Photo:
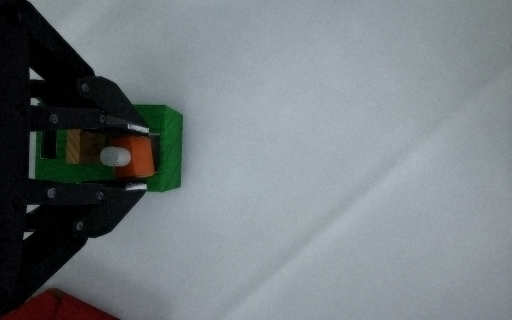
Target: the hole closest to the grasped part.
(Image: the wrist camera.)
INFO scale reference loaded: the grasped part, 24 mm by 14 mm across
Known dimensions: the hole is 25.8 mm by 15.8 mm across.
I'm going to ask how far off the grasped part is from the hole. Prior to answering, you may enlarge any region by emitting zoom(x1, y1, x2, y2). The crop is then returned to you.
zoom(80, 110, 180, 210)
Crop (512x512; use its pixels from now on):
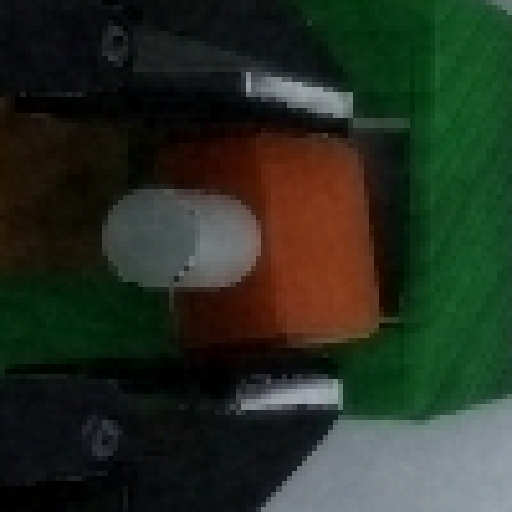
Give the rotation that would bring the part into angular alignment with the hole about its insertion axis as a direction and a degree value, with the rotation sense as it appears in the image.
clockwise 10 deg
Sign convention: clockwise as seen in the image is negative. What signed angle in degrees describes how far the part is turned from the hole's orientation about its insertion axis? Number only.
10
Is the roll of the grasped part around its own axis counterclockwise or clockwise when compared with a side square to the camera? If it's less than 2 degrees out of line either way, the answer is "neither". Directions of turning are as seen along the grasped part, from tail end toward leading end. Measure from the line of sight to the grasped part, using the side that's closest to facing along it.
Counterclockwise
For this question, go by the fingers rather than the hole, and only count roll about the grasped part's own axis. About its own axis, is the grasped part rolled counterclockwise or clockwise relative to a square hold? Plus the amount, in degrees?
10 degrees counterclockwise
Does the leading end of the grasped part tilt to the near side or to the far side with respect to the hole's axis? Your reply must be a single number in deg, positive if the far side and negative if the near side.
0
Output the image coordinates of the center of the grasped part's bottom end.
[322, 245]
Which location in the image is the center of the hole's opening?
[340, 218]
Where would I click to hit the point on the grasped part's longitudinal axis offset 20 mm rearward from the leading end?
[236, 241]
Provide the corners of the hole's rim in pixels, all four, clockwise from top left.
[280, 112], [408, 115], [401, 325], [273, 321]
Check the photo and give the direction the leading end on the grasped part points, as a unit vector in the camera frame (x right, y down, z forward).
[0.06, 0.01, 1.00]
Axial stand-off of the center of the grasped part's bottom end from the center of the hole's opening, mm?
4.1 mm
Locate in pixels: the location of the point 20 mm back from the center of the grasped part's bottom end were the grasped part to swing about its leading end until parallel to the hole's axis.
[237, 242]
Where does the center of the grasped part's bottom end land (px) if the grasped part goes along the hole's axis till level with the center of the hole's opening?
[338, 246]
